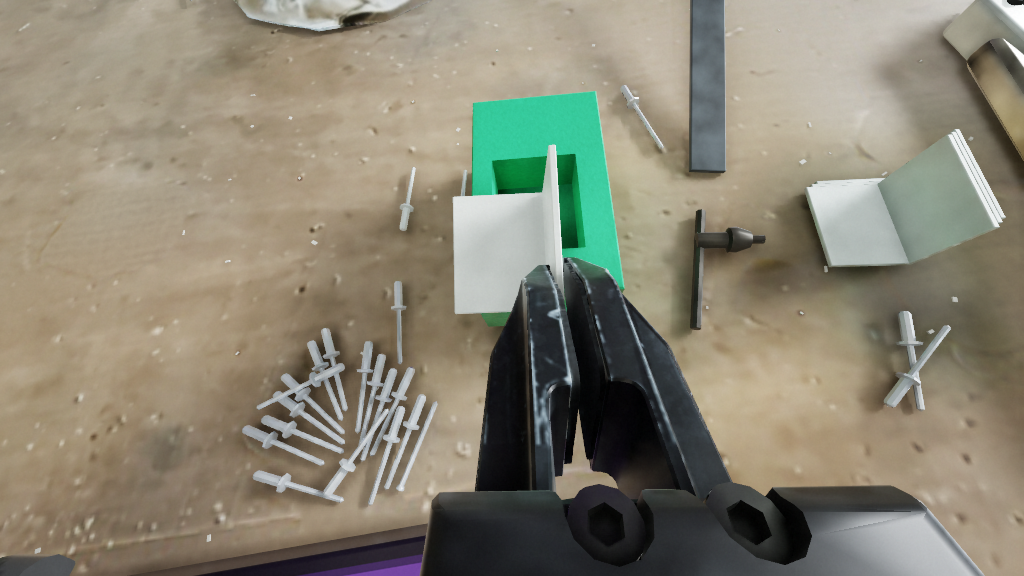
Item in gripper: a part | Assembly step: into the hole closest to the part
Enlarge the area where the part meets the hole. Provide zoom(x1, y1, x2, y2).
zoom(280, 80, 630, 430)
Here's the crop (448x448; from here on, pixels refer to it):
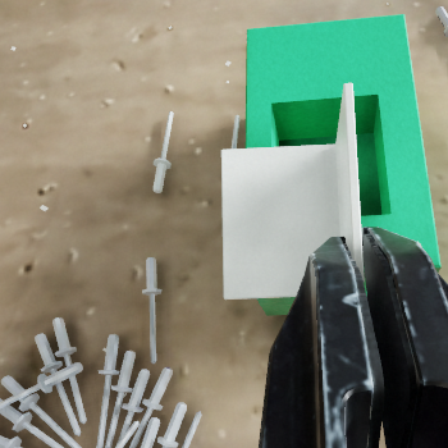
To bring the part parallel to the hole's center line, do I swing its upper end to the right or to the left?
Left
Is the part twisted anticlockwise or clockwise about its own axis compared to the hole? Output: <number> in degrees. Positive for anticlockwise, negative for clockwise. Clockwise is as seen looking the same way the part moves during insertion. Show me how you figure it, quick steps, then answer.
Across its bottom, its midline runs from (223, 224) to (346, 218)
Matched to the hole, that would run from (223, 224) to (346, 218)
So it's rolled about 0°
Final answer: 0
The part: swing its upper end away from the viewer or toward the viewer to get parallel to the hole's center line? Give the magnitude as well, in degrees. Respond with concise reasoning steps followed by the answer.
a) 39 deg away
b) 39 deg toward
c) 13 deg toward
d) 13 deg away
Bottom at (284, 221)
30 mm back along its center line: (276, 188)
If it were straight, that would be at (268, 161)
The difference has a component of 26.3 px toward the viewer
At about 4.06 px/mm, that's 26.3 / 4.06 = 6.5 mm
Its upper end leans asin(6.5 / 30) = 13° that way, so its bottom points away from the viewer
Final answer: d
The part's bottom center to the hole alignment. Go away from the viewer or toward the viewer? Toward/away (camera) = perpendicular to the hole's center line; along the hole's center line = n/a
Away
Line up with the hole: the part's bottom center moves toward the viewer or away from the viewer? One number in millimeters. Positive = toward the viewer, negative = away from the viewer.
-23.8
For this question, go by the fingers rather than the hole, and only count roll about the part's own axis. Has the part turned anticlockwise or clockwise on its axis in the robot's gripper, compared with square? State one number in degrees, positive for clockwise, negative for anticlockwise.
-1
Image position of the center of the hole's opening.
(327, 155)
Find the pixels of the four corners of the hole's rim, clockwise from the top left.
(270, 103), (378, 94), (391, 214), (272, 221)
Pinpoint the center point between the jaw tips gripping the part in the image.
(351, 237)
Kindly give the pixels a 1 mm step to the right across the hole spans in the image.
3.3
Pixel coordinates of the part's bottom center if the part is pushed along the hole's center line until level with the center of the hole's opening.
(287, 231)
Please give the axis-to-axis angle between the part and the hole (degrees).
13
